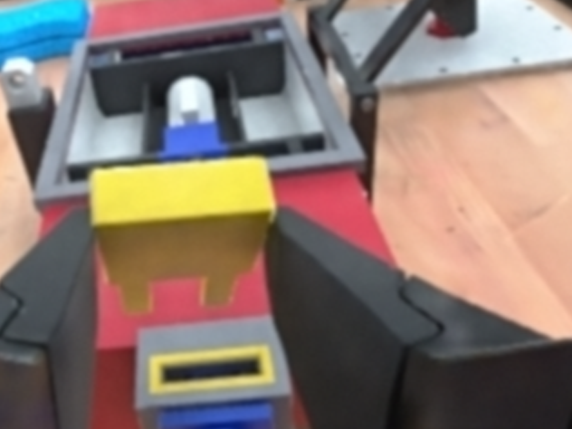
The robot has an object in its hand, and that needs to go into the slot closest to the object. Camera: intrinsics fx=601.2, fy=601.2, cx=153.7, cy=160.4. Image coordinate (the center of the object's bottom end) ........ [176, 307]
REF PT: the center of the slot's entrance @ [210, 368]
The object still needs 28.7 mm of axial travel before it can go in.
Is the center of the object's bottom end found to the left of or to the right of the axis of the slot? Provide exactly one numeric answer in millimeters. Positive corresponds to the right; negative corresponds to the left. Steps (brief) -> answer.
Lower end at [176, 307], slot at [210, 368]
Gap along the axis ≈ 28.7 mm
Pushed straight in, it lands at [190, 376]
Its miss has a component of 21.1 px to the left
Scale that way ≈ 3.58 px/mm
Offset = 21.1 / 3.58 = 5.9 mm
Answer: -5.9

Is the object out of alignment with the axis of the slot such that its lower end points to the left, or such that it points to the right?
Left

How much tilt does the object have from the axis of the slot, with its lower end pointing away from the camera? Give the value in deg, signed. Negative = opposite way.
24

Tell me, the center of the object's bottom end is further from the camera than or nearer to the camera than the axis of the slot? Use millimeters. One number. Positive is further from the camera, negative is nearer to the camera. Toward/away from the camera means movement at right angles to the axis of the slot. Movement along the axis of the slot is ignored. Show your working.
Lower end at [176, 307], slot at [210, 368]
Gap along the axis ≈ 28.7 mm
Pushed straight in, it lands at [190, 376]
Its miss has a component of 4.1 px nearer to the camera
Scale that way ≈ 3.09 px/mm
Offset = 4.1 / 3.09 = 1.3 mm
Answer: -1.3

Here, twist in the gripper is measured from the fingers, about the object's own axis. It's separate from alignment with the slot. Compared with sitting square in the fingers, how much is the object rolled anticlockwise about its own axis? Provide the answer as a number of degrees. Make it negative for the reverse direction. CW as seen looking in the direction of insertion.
2

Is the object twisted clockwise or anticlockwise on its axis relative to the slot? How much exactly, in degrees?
Anticlockwise, 3°

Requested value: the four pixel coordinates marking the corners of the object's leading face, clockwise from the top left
[127, 306], [223, 298], [225, 308], [127, 316]

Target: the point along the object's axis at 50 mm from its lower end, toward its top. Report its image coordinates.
[179, 218]

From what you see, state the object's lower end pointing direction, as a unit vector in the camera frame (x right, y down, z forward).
[0.02, 0.53, 0.85]

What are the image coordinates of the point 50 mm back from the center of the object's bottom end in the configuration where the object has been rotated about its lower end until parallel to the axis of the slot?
[142, 142]

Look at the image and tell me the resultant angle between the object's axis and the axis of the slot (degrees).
25°
